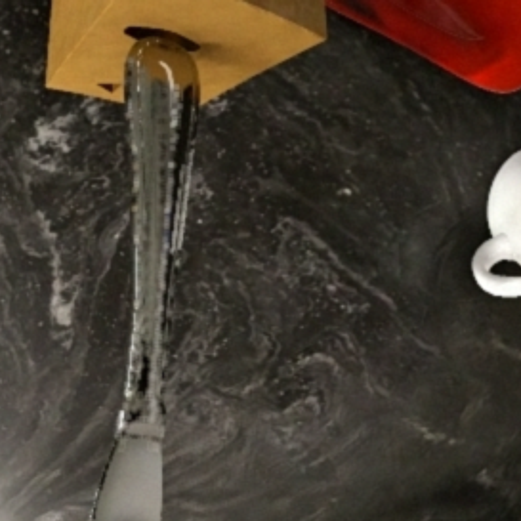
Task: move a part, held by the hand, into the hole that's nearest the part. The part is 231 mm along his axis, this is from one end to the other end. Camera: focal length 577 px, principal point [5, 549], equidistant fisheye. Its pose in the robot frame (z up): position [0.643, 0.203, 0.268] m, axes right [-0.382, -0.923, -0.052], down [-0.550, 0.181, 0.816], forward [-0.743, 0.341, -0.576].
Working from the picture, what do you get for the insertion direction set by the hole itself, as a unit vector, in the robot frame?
[0.76, -0.36, -0.55]

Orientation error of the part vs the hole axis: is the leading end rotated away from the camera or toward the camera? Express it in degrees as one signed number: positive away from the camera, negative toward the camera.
5

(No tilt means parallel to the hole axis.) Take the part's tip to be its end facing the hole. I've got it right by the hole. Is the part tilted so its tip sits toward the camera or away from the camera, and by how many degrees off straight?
Tip away from the camera, 5°

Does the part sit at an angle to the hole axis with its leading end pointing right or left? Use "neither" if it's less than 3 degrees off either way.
neither

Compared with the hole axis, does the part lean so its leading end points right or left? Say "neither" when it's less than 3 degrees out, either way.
neither

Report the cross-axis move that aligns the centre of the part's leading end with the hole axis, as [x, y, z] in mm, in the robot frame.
[0.0, 0.2, -0.1]
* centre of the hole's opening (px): [162, 38]
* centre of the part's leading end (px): [162, 40]
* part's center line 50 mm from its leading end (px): [159, 188]
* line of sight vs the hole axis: 60 degrees
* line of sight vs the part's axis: 55 degrees
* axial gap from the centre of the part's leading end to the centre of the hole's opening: 1 mm
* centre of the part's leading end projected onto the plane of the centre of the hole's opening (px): [162, 38]
